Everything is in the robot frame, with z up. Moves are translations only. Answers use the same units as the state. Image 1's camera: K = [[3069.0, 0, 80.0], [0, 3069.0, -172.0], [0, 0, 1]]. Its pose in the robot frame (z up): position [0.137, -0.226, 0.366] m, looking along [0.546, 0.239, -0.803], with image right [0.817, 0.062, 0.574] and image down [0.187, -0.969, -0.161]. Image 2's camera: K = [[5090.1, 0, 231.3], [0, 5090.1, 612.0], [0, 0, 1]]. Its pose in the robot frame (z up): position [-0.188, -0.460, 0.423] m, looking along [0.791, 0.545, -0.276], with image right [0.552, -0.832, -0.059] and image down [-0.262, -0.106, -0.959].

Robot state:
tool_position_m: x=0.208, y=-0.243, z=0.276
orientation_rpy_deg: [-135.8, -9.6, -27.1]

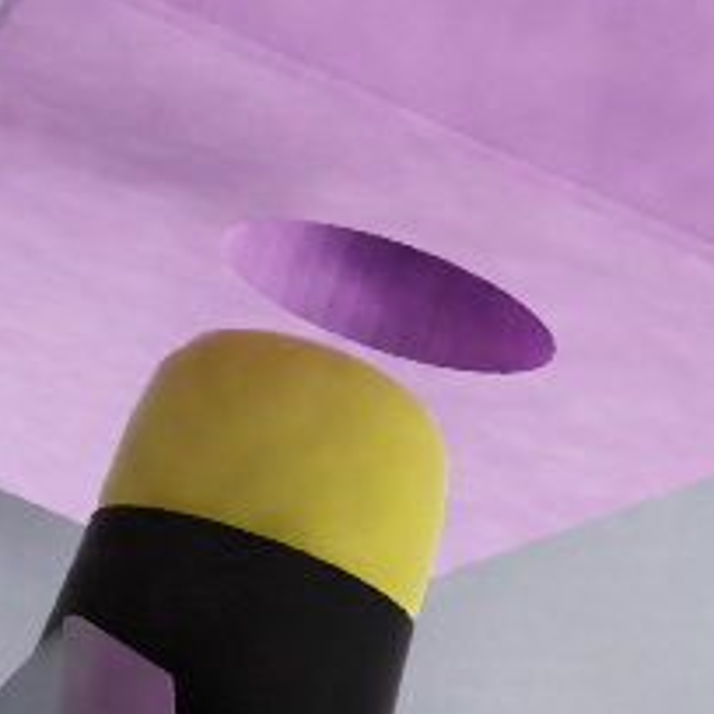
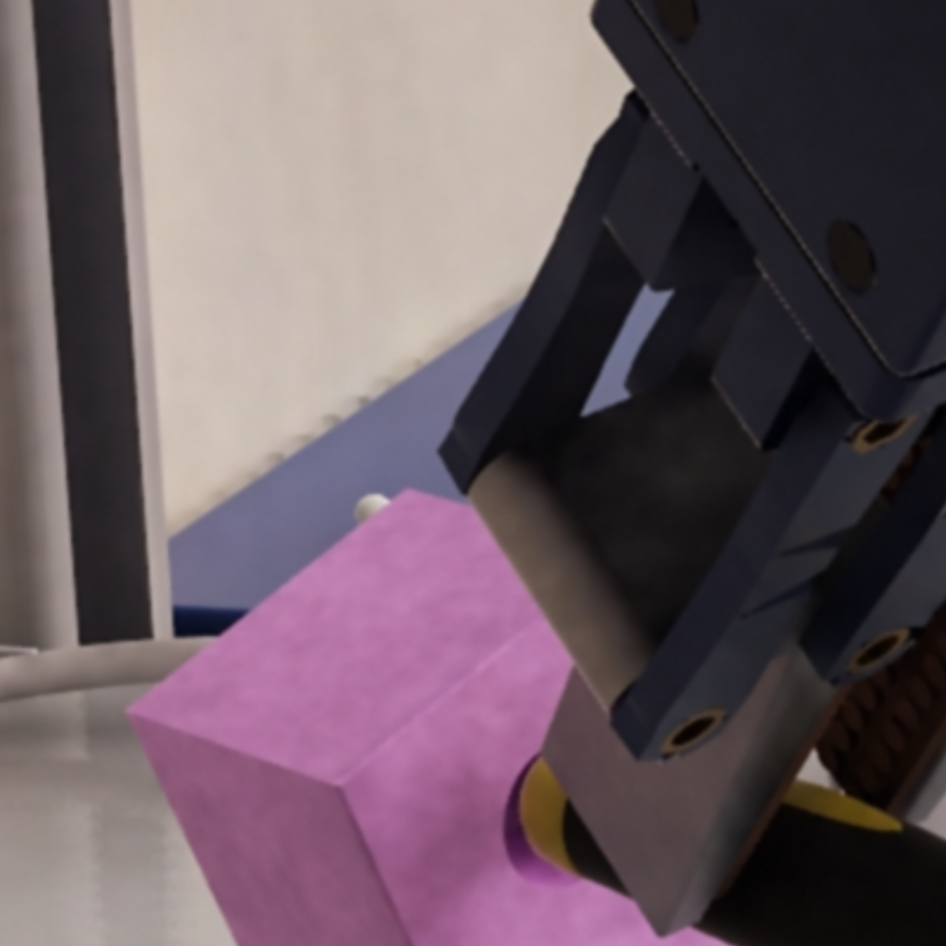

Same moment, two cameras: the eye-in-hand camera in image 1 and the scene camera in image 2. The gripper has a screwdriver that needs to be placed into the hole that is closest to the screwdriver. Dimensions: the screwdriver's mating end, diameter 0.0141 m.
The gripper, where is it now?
x=0.208, y=-0.243, z=0.276
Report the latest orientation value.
[-135.8, -9.6, -27.1]
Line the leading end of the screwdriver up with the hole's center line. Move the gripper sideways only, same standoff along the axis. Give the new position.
x=0.213, y=-0.245, z=0.271
